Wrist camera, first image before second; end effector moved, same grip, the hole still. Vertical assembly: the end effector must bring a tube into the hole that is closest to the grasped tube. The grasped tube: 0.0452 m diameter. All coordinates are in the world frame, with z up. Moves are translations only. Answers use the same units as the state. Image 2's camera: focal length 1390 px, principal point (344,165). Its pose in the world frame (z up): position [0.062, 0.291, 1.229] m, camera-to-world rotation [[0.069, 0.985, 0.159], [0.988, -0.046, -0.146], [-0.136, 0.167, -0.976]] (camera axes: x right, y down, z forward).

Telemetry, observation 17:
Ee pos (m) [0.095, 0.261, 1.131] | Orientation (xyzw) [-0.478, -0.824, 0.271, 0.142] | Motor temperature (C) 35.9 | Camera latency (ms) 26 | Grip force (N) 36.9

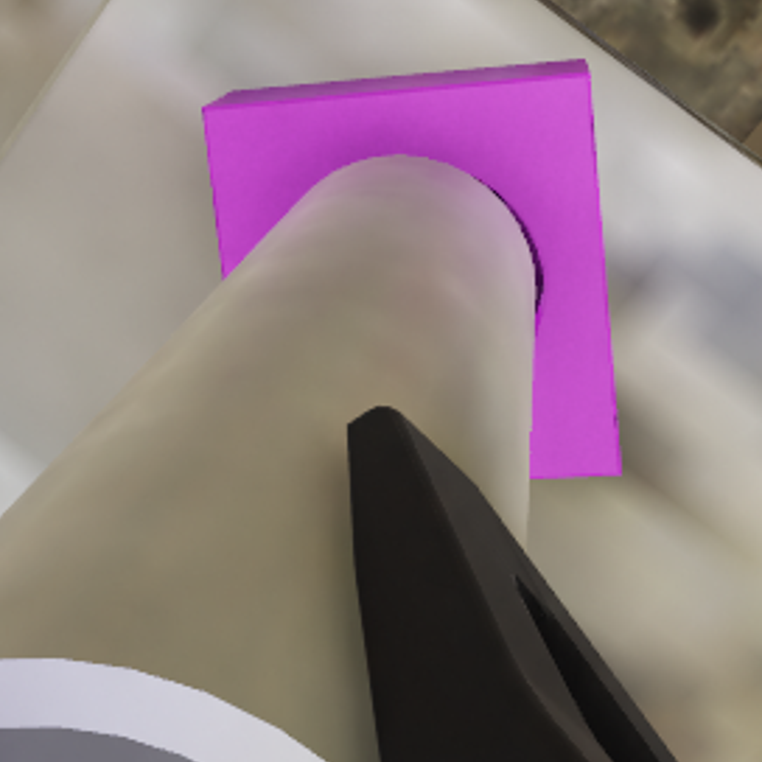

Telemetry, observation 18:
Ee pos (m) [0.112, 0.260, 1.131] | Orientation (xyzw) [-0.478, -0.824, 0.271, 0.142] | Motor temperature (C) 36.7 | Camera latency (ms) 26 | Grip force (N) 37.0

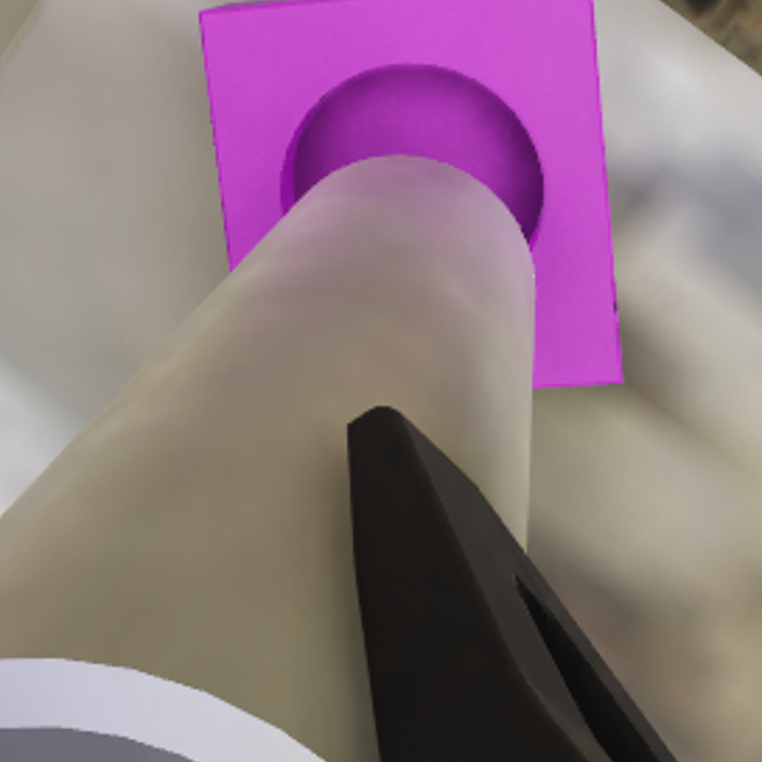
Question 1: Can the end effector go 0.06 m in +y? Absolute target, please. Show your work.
Now at [0.112, 0.260, 1.131]
Move by [0.000, 0.060, 0.000]
x: 0.112 + 0.000 = 0.112
y: 0.260 + 0.060 = 0.320
z: 1.131 + 0.000 = 1.131
=> [0.112, 0.320, 1.131]
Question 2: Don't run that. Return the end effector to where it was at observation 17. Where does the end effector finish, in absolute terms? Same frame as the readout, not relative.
[0.095, 0.261, 1.131]
